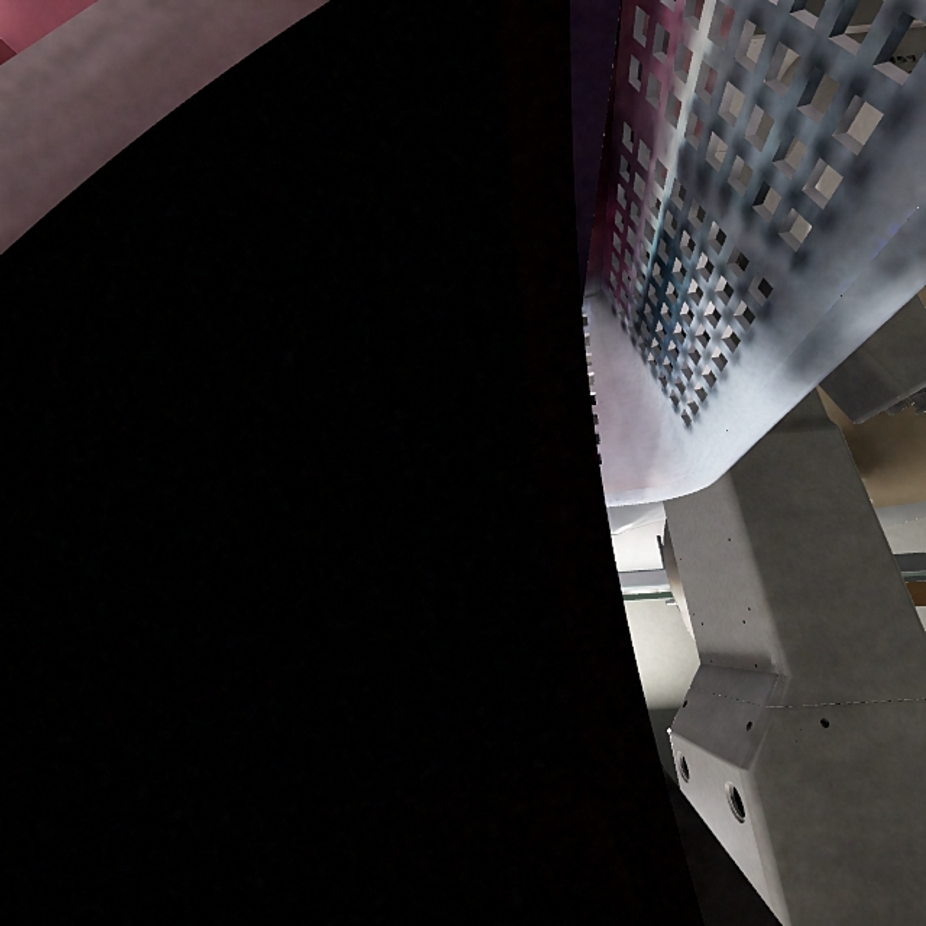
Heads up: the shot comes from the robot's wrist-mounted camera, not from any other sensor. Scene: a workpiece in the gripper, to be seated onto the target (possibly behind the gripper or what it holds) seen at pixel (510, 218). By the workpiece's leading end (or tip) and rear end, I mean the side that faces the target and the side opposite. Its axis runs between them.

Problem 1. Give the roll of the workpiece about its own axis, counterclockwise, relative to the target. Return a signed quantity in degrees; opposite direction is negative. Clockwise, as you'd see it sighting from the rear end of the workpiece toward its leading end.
0
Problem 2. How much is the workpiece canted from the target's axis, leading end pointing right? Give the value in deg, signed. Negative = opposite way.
-1
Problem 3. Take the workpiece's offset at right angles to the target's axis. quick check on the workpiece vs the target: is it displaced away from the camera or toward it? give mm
away from the camera, 19 mm
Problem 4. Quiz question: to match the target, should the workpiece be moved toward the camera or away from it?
Toward it
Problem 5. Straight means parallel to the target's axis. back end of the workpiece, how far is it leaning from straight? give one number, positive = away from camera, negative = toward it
-7°
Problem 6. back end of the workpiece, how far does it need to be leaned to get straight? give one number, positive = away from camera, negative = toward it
+7°
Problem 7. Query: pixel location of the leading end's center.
[441, 517]
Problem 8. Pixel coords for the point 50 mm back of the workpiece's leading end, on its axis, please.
[449, 718]
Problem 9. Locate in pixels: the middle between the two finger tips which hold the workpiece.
[448, 624]
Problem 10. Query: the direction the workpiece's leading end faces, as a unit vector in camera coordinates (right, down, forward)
[-0.06, -0.87, 0.48]
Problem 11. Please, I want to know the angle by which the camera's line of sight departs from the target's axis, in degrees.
40°
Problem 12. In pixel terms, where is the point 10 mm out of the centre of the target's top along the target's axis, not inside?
[513, 242]
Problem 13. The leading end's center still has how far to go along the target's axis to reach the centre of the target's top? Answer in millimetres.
91 mm
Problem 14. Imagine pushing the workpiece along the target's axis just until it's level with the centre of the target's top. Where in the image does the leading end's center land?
[431, 274]
